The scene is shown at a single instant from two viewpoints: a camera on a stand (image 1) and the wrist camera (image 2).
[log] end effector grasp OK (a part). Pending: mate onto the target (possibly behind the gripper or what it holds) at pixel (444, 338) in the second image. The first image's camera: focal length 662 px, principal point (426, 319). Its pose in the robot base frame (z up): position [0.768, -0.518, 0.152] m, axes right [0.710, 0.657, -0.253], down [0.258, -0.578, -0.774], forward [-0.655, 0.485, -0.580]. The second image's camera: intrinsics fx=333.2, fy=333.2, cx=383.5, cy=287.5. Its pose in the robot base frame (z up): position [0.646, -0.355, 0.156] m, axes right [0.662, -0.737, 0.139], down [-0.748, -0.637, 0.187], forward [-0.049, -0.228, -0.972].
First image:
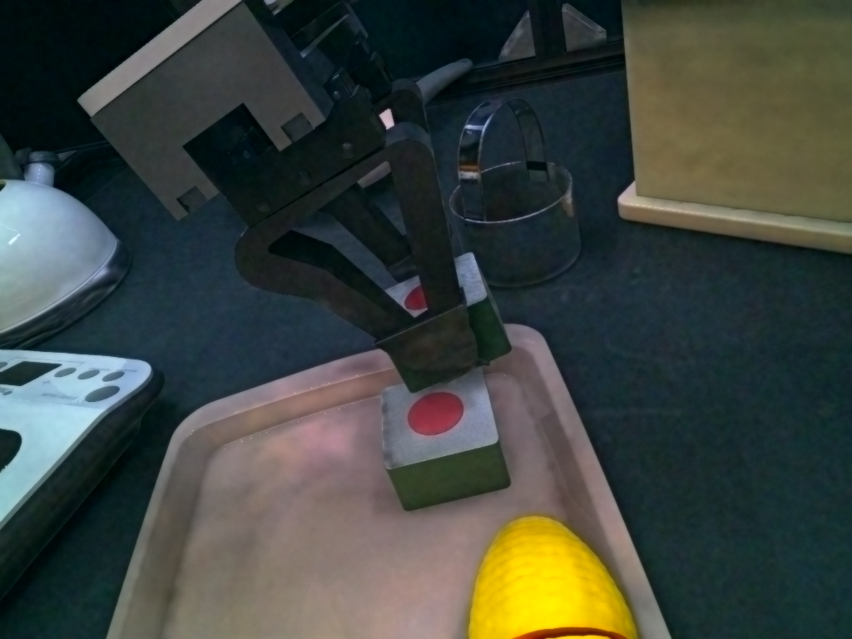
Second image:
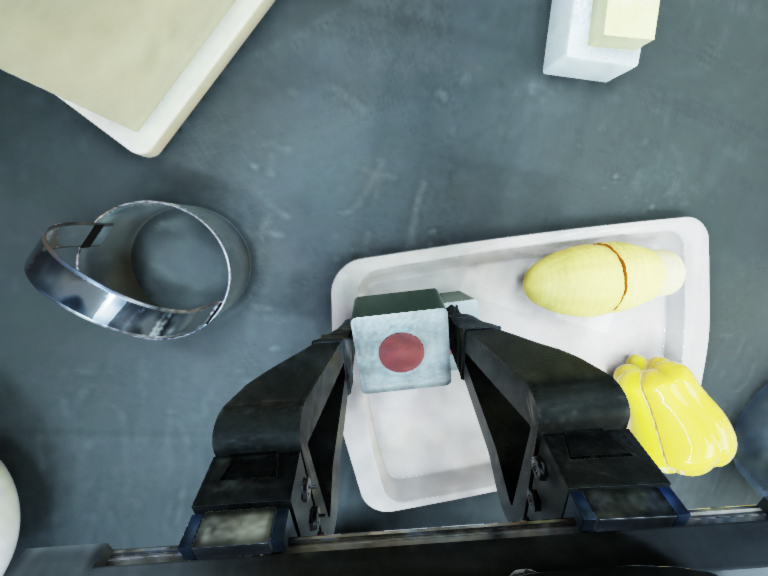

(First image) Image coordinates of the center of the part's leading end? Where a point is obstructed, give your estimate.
(455, 345)

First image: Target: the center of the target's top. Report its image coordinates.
(435, 412)

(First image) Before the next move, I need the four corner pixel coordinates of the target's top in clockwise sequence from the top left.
(379, 387), (481, 361), (499, 441), (382, 469)

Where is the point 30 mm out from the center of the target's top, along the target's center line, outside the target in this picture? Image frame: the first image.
(410, 341)

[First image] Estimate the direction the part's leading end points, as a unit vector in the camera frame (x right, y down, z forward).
[0.42, 0.79, 0.44]

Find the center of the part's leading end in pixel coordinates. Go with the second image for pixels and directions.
(399, 327)

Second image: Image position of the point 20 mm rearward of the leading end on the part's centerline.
(402, 351)

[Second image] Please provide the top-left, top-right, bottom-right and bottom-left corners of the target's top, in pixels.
(404, 308), (479, 298), (481, 367), (410, 378)

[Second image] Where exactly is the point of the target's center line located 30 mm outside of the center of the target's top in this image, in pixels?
(468, 363)

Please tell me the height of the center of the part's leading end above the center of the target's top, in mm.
6 mm

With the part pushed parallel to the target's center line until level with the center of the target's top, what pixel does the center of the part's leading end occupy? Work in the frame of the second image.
(397, 323)

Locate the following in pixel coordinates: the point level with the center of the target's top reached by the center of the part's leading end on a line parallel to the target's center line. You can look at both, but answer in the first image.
(459, 358)

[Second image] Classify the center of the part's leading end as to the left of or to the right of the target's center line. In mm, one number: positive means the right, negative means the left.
-24

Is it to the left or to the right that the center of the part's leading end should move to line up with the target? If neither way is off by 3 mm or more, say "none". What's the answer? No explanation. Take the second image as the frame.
right

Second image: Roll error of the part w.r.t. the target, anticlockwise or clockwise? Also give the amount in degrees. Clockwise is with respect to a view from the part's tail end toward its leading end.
anticlockwise, 2 degrees

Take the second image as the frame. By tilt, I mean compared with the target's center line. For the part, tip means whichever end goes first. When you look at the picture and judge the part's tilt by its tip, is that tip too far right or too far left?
The tip is too far right.

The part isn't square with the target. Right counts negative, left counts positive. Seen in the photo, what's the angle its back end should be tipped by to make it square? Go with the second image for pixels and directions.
-7°

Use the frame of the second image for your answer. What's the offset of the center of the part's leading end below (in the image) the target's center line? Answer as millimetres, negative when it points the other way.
-9

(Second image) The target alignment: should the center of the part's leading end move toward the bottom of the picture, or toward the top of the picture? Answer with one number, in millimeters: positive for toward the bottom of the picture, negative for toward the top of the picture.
9

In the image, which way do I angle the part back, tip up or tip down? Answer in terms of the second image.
Tip down

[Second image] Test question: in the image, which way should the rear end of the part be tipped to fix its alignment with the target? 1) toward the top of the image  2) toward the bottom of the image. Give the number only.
1

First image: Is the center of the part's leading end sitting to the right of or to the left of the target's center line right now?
right

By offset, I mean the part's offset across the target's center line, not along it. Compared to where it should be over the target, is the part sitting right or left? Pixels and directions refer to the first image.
right
